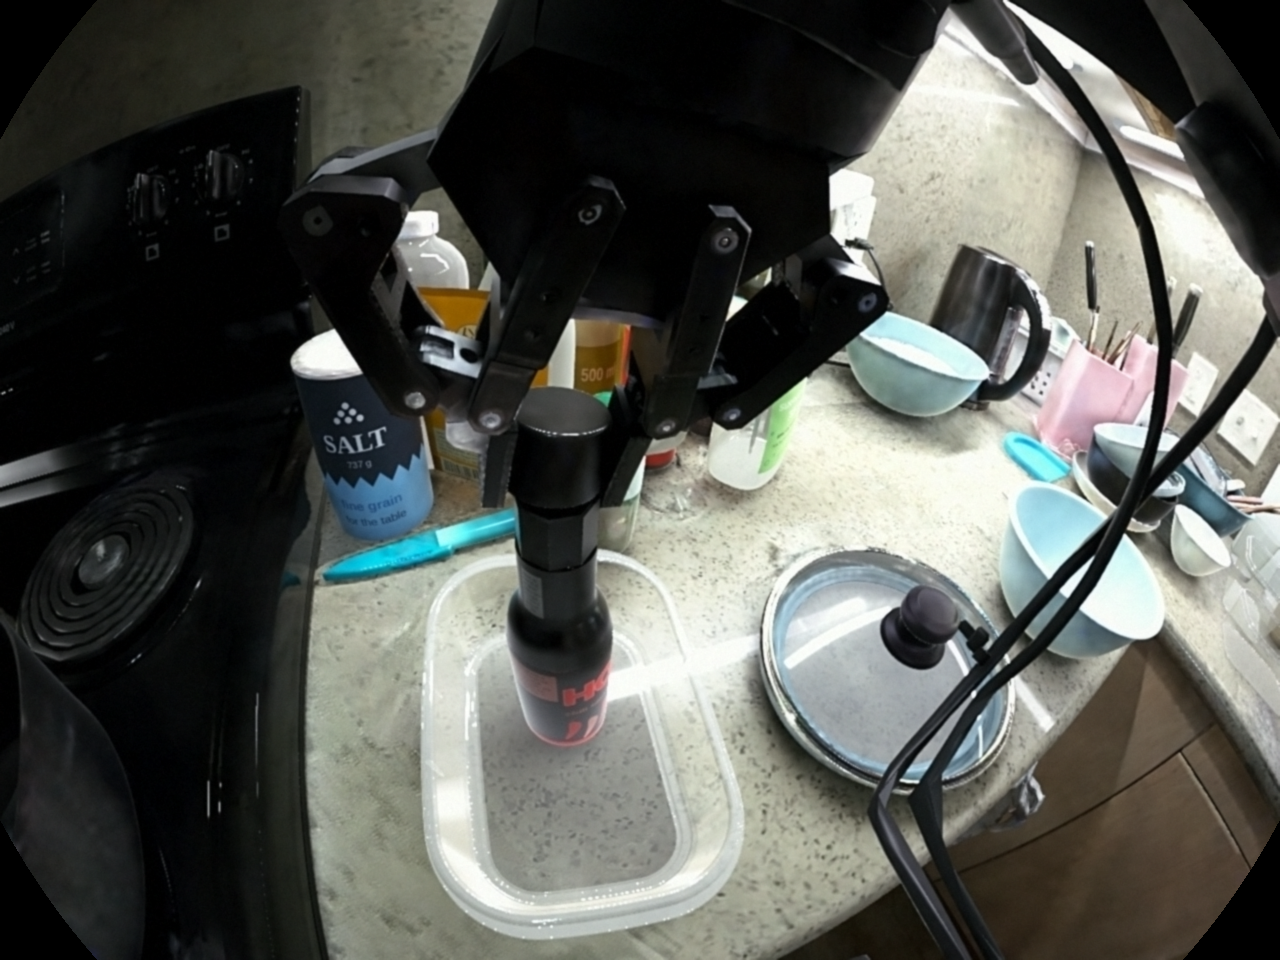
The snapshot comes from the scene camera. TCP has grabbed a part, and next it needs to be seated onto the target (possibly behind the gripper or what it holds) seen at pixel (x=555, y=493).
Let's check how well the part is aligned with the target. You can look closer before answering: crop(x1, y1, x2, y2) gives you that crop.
crop(470, 360, 660, 550)
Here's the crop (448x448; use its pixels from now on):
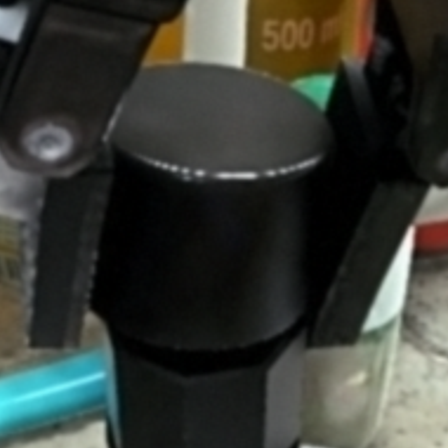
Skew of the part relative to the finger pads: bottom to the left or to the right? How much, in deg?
0°
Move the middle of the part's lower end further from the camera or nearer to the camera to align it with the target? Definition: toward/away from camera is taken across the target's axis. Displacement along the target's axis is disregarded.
nearer
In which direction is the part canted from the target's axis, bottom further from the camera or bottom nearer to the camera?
nearer
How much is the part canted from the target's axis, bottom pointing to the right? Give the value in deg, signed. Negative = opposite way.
-7
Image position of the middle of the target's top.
(201, 313)
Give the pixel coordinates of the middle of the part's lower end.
(190, 274)
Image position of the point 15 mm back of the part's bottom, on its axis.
(204, 182)
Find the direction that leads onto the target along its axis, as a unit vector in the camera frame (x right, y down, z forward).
[-0.11, 0.78, 0.61]
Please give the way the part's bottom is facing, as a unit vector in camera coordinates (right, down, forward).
[-0.22, 0.80, 0.55]
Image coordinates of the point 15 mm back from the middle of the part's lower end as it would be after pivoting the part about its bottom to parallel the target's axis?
(190, 184)
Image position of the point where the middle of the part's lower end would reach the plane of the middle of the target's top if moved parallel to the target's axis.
(190, 292)
